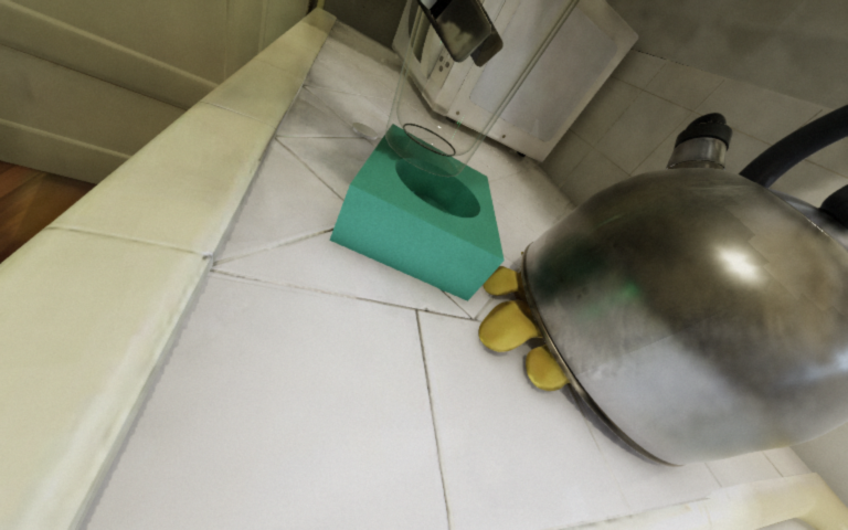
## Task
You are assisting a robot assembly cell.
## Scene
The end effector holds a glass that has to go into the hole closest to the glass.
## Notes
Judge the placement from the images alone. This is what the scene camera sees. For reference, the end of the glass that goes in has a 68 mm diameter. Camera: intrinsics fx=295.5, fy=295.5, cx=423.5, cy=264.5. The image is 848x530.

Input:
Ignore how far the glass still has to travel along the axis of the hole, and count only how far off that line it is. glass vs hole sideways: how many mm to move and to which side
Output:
22.2 mm, right

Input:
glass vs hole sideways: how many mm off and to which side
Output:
22.2 mm, left

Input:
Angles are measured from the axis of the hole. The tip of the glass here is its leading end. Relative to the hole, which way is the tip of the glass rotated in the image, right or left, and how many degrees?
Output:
Right, 1.7 degrees

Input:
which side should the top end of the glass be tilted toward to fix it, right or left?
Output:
right

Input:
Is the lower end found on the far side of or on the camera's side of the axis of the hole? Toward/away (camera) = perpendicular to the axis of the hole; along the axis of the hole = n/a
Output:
far side

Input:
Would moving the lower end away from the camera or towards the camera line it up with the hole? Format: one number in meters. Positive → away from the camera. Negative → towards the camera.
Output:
-0.0169

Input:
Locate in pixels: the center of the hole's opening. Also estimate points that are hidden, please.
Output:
(439, 186)

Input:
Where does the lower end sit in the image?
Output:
(422, 155)

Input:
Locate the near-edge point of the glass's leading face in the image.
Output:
(414, 167)

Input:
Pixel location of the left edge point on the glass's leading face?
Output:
(387, 135)

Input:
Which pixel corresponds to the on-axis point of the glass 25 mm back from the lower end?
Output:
(437, 123)

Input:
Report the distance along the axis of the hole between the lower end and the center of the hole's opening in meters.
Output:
0.0079 m

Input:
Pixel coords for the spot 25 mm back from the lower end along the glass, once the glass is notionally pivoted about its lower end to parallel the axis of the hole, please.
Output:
(438, 123)

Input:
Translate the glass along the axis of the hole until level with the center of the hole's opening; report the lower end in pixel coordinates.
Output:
(418, 164)
